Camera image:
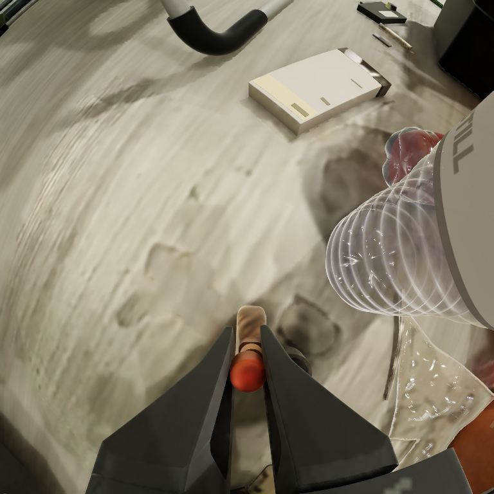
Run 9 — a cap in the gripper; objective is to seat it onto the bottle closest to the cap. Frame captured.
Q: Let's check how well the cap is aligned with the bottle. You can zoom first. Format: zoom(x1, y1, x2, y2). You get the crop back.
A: zoom(180, 310, 280, 410)
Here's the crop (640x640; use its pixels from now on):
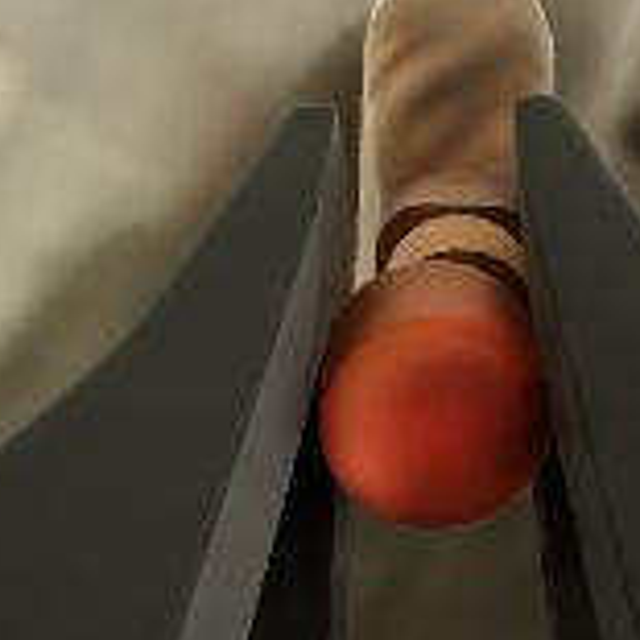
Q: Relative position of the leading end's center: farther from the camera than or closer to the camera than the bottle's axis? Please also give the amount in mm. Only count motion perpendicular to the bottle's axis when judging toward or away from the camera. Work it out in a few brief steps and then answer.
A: Leading end at [433, 357], bottle at [459, 324]
Gap along the axis ≈ 0.4 mm
Pushed straight on, it lands at [433, 355]
Its miss has a component of 30.6 px farther from the camera
Scale that way ≈ 15.87 px/mm
Offset = 30.6 / 15.87 = 1.9 mm
=> Farther, 1.9 mm
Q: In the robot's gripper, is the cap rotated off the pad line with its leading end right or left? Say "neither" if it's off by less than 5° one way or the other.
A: neither
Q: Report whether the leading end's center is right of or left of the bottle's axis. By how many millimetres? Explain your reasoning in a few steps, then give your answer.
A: Leading end at [433, 357], bottle at [459, 324]
Gap along the axis ≈ 0.4 mm
Pushed straight on, it lands at [433, 355]
Its miss has a component of 26.1 px left
Scale that way ≈ 17.19 px/mm
Offset = 26.1 / 17.19 = 1.5 mm
=> Left, 1.5 mm
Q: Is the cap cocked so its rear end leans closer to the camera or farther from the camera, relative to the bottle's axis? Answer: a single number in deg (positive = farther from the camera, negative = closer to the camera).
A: 0
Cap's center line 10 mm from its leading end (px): [435, 412]
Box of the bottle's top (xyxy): [379, 248, 538, 396]
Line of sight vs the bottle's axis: 16°
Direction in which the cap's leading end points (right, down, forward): [0.00, 0.16, 0.99]
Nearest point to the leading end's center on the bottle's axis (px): [459, 326]
